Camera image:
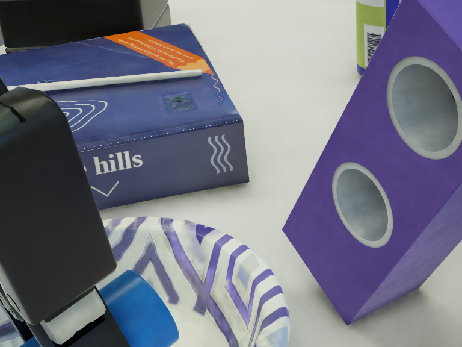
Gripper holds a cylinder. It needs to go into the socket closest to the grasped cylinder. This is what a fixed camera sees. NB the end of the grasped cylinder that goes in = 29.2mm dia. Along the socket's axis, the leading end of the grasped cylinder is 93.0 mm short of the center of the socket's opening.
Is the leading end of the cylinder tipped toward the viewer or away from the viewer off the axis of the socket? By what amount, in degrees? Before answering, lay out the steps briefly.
Leading end at (152, 304)
10 mm back along its center line: (128, 322)
If it were straight, that would be at (126, 316)
The difference has a component of 0.6 px away from the viewer
At about 0.85 px/mm, that's 0.6 / 0.85 = 0.7 mm
Its back end leans asin(0.7 / 10) = 4° that way, so its leading end points toward the viewer
Answer: toward, 4°

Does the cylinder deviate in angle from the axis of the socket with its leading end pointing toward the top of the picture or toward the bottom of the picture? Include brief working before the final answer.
Leading end at (152, 304)
10 mm back along its center line: (128, 322)
If it were straight, that would be at (126, 316)
The difference has a component of 6.6 px toward the bottom of the picture
At about 3.05 px/mm, that's 6.6 / 3.05 = 2.2 mm
Its back end leans asin(2.2 / 10) = 13° that way, so its leading end points toward the top of the picture
Answer: up

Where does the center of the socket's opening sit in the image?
(361, 205)

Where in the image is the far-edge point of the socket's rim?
(342, 213)

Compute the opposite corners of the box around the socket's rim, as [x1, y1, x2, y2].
[336, 168, 387, 241]

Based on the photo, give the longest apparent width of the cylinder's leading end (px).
86 px

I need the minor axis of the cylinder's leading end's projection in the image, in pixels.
21 px

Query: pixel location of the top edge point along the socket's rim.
(344, 170)

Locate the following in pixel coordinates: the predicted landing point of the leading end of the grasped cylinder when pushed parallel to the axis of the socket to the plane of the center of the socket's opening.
(363, 209)
